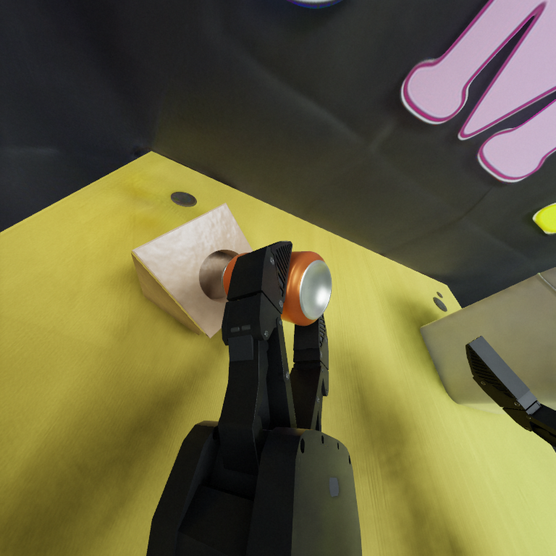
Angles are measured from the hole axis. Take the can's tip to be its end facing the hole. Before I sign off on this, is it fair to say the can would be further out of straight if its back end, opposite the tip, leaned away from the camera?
Yes

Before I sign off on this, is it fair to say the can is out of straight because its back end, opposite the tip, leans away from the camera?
Yes

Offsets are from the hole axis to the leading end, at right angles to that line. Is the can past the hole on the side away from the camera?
Yes

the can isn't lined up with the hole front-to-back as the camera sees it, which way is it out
back, away from the camera
